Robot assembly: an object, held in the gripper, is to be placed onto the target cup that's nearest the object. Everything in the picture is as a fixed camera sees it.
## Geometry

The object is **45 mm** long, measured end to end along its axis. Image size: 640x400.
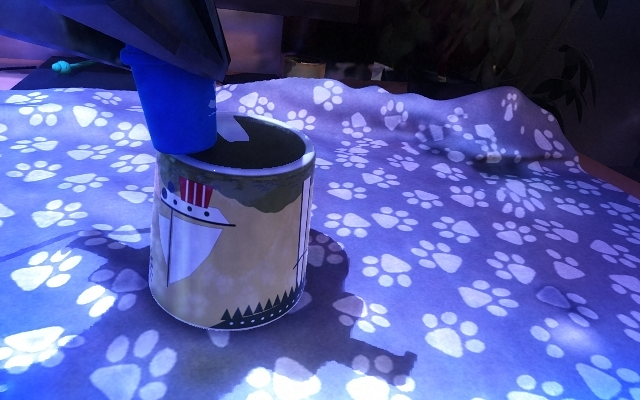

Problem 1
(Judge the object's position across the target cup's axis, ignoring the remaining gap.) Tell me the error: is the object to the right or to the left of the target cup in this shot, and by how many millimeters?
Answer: To the left, 23.9 millimeters

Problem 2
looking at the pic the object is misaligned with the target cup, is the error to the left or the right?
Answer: to the left

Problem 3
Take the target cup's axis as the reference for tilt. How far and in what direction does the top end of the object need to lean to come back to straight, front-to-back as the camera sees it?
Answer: 3.5° toward the camera

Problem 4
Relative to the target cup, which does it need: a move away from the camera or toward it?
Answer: away

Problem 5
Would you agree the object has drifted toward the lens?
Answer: Yes

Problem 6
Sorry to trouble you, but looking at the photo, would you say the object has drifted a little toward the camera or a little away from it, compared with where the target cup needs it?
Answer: toward

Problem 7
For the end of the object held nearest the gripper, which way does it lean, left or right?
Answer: left

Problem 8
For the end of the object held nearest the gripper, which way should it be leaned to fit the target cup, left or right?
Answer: right

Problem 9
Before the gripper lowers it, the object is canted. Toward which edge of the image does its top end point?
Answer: Left
